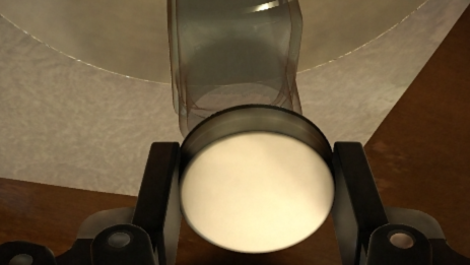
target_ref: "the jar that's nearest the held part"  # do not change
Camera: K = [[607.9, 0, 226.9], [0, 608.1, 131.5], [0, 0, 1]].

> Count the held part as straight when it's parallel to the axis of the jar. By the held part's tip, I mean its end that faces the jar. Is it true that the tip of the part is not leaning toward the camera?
Yes
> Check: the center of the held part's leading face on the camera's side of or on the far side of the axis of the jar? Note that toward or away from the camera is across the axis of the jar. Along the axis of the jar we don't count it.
camera's side
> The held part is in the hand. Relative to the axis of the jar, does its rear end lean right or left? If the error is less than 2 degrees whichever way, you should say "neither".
left
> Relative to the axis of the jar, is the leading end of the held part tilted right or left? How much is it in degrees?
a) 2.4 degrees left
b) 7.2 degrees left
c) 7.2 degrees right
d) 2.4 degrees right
d
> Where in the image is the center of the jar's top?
[240, 121]
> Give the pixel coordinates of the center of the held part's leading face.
[254, 170]
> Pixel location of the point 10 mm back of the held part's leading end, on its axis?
[256, 193]
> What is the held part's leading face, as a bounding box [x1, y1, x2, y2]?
[175, 102, 333, 229]
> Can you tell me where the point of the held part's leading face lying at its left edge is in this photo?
[176, 177]
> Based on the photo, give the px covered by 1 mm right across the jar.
3.3
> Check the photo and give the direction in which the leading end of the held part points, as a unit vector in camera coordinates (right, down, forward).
[0.00, -0.55, 0.84]
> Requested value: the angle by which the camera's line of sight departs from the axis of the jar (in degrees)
47.6 degrees
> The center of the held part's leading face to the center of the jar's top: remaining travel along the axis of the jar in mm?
20.7 mm
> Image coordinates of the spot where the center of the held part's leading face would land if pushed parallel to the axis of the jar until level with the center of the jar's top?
[247, 116]
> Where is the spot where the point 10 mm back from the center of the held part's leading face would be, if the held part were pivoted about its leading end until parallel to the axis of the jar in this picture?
[258, 200]
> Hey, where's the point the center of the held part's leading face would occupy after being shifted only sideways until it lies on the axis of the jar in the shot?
[246, 176]
